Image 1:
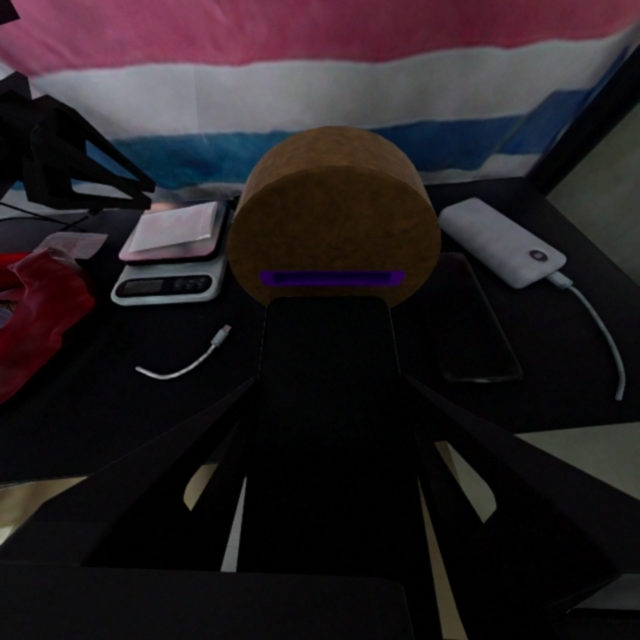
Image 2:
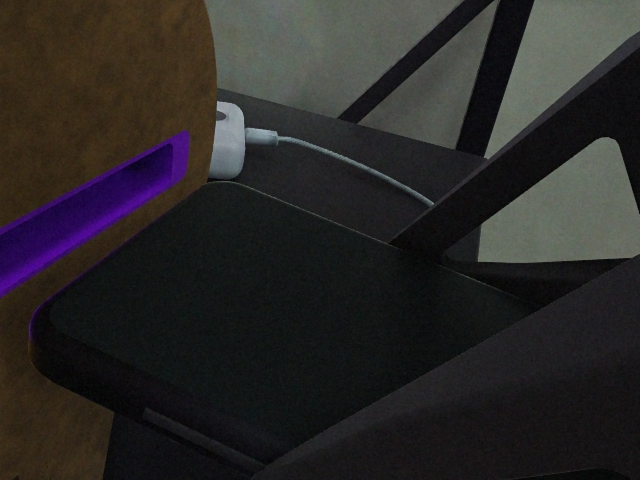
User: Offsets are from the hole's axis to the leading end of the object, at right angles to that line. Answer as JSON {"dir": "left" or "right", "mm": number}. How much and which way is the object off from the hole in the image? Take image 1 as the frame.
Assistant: {"dir": "left", "mm": 3.0}

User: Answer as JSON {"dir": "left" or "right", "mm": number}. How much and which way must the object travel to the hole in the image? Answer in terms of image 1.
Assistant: {"dir": "right", "mm": 3.0}

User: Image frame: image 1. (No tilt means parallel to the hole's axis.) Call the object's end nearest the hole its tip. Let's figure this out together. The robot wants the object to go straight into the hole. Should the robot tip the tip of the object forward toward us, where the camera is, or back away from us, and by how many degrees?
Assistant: Back away from us, 5 degrees.

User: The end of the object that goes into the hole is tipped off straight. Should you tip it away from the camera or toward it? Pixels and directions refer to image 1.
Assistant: away
